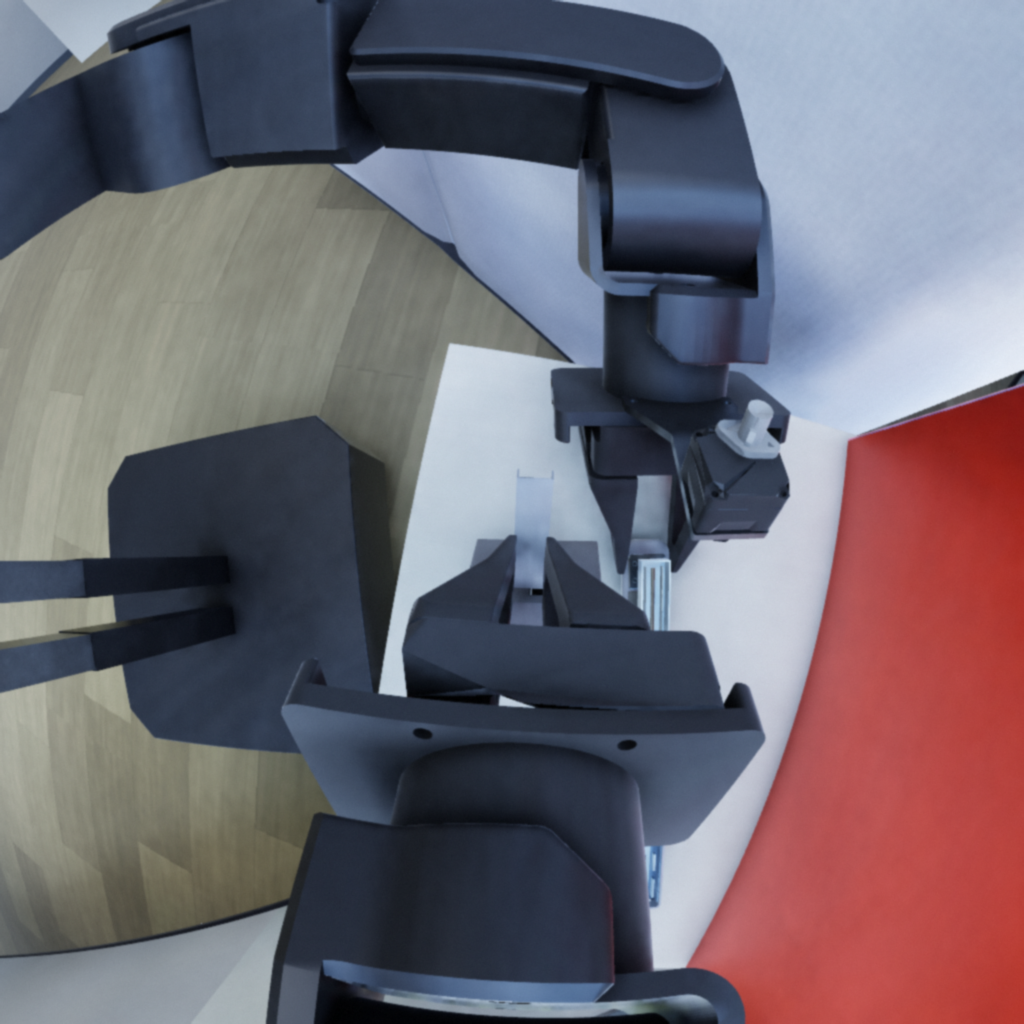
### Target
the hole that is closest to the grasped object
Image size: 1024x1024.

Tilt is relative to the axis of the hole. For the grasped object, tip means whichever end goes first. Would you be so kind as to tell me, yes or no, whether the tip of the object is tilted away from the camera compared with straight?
Yes
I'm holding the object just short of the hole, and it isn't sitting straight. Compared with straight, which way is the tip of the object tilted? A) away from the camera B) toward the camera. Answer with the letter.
A
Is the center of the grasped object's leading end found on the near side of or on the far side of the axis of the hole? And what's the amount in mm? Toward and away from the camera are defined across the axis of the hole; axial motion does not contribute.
far side, 0.4 mm
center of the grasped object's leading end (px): (528, 582)
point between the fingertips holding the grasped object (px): (530, 550)
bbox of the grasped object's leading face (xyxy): [512, 576, 543, 589]
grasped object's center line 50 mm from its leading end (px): (535, 476)
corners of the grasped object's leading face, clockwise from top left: (513, 576), (543, 578), (543, 589), (512, 587)
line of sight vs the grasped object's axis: 48 degrees
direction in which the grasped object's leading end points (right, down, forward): [-0.03, 0.83, 0.56]
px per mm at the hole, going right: 2.4
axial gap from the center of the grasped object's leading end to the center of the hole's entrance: 2.9 mm
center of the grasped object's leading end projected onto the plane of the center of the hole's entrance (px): (528, 588)
